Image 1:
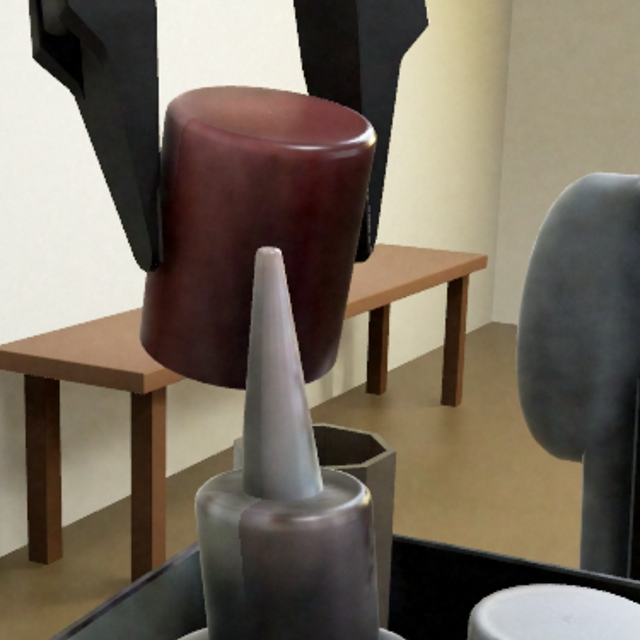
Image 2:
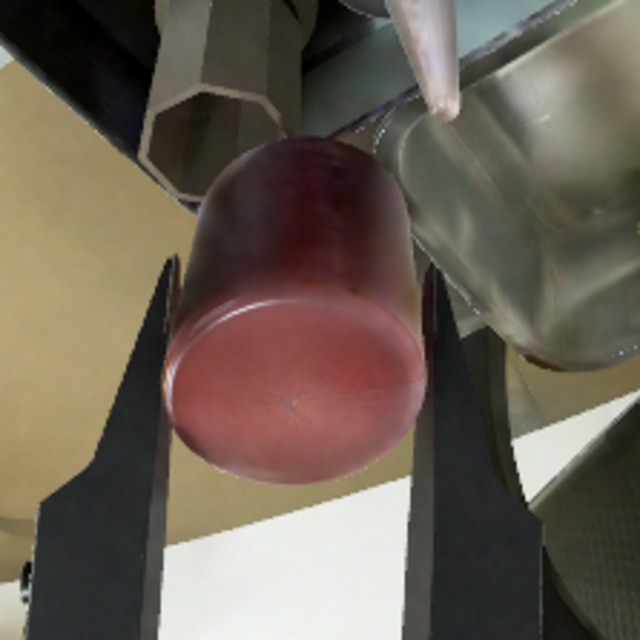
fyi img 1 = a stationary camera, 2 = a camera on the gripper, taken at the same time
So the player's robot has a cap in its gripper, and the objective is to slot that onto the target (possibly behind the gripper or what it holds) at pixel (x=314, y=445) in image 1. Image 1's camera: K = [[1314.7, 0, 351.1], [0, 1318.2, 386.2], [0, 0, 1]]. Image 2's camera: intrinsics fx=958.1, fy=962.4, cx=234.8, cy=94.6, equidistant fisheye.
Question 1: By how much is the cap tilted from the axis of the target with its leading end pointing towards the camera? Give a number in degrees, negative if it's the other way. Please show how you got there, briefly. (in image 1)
If it were straight, the cap would be seen about 77° from end-on
It's seen about 65° from end-on
Its tail end leans 77 - 65 = 12° closer to the camera, so its leading end points farther from the camera
Answer: -12
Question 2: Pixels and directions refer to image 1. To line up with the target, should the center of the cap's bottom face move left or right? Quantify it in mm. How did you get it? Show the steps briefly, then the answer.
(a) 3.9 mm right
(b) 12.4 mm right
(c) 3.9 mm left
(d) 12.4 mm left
Leading end at (239, 345), target at (314, 445)
Gap along the axis ≈ 17.7 mm
Pushed straight on, it lands at (237, 454)
Its miss has a component of 77.2 px left
Scale that way ≈ 6.23 px/mm
Offset = 77.2 / 6.23 = 12.4 mm
Answer: b
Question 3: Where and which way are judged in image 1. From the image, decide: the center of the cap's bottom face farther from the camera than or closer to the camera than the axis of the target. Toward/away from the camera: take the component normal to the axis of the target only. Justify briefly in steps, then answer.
Image 1: leading end at (239, 345), target at (314, 445)
Image 2: leading end at (302, 230), target at (217, 149)
Let g be the gap along the axis, d the offset away from image 1's camera, and s the offset to the right in image 1
s ≈ -12.4 mm
In image 1 it looks 15.1 mm out along the axis: 0.96 g + 0.29 d + 0.01 s = 15.1
In image 2 it looks 10.5 mm out along the axis: 0.66 g + 0.71 d - 0.25 s = 10.5
Solving: g = 17.7 mm, d = -6.0 mm
Answer: closer
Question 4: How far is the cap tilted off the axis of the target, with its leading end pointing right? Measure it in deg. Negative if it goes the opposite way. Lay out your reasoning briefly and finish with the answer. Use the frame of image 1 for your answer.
Leading end at (239, 345)
30 mm back along its center line: (262, 158)
If it were straight, that would be at (242, 148)
The difference has a component of 21.2 px right
At about 6.82 px/mm, that's 21.2 / 6.82 = 3.1 mm
Its tail end leans asin(3.1 / 30) = 6° that way, so its leading end points left
Answer: -6
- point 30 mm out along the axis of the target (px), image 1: (320, 262)
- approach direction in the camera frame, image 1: [-0.04, 0.97, 0.25]
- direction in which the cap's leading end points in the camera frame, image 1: [-0.15, 0.89, 0.44]
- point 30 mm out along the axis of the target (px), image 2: (202, 291)
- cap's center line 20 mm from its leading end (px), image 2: (302, 313)
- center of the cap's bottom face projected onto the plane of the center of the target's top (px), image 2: (303, 151)
